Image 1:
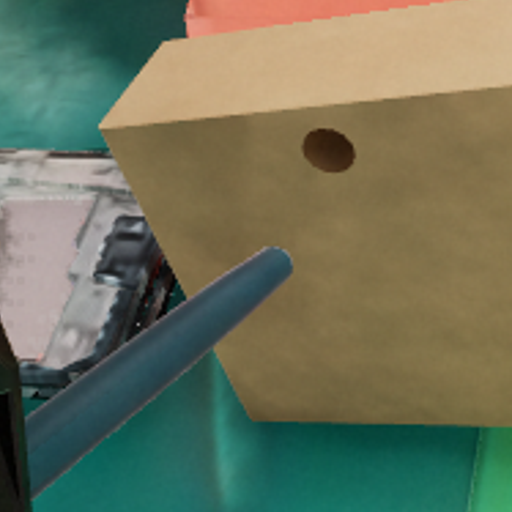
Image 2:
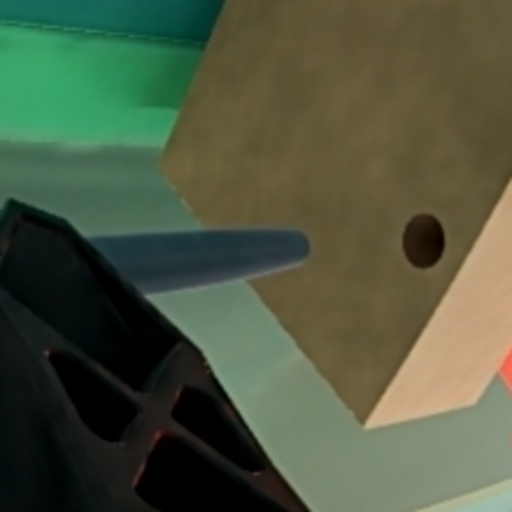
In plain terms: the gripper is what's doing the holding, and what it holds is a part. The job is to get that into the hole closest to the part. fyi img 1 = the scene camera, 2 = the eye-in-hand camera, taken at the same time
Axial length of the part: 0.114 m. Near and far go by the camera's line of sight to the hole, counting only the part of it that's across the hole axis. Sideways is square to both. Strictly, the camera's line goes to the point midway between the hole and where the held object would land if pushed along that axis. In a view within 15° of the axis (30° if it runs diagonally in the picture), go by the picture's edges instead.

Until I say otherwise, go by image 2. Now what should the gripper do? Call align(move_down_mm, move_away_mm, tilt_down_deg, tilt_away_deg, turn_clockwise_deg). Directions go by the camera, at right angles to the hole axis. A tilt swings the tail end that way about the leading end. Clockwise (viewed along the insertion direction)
align(0.0, -0.2, -3, 20, 0)
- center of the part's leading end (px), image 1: [280, 260]
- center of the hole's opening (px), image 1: [328, 151]
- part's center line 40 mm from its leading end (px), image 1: [71, 424]
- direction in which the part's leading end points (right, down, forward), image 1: [0.47, -0.40, 0.79]
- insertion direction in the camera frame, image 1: [0.24, -0.65, 0.72]
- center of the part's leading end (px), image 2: [296, 247]
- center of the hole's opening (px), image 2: [423, 241]
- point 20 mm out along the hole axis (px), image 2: [325, 245]
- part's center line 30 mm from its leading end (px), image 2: [162, 263]
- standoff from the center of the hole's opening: 25.0 mm
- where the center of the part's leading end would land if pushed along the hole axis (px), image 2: [422, 241]
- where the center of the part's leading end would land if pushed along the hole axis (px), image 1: [329, 151]
